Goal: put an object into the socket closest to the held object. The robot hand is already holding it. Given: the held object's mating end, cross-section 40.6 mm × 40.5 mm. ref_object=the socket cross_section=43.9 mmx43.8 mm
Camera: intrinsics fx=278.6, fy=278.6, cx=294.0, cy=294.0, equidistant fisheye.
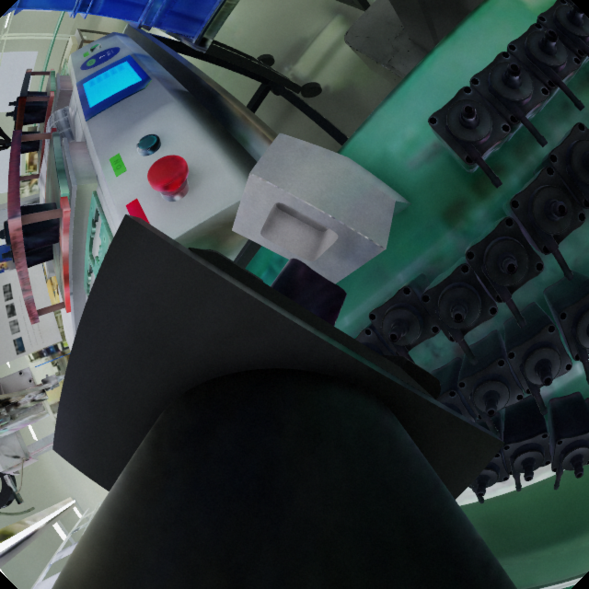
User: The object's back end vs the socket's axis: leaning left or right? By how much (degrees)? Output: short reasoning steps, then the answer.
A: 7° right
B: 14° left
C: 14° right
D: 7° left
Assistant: Leading end at (309, 285)
10 mm back along its center line: (302, 298)
If it were straight, that would be at (304, 299)
The difference has a component of 2.3 px left
At about 1.72 px/mm, that's 2.3 / 1.72 = 1.3 mm
Its back end leans asin(1.3 / 10) = 7° that way, so its leading end points right
=> D
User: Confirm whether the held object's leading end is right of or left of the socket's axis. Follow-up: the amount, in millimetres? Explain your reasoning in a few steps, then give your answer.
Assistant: Leading end at (309, 285), socket at (296, 235)
Gap along the axis ≈ 29.9 mm
Pushed straight in, it lands at (324, 246)
Its miss has a component of 30.3 px right
Scale that way ≈ 1.55 px/mm
Offset = 30.3 / 1.55 = 19.5 mm
=> Right, 19.5 mm
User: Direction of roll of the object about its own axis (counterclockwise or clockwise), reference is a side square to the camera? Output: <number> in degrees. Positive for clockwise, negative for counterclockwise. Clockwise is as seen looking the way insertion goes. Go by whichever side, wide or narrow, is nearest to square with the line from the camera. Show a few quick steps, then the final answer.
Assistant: Across its leading end, its midline runs from (283, 268) to (335, 302)
Square to the camera, that would run from (282, 270) to (337, 301)
So it's rolled about 8° clockwise
=> 8
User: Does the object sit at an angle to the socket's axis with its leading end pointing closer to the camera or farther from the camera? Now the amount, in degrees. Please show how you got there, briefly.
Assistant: If it were straight, the object would be seen about 64° from end-on
It's seen about 63° from end-on
Its back end leans 64 - 63 = 1° closer to the camera, so its leading end points farther from the camera
=> Farther, 1°
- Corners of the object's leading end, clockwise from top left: (292, 254), (350, 293), (323, 310), (275, 279)
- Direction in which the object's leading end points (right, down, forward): [0.46, -0.79, 0.41]
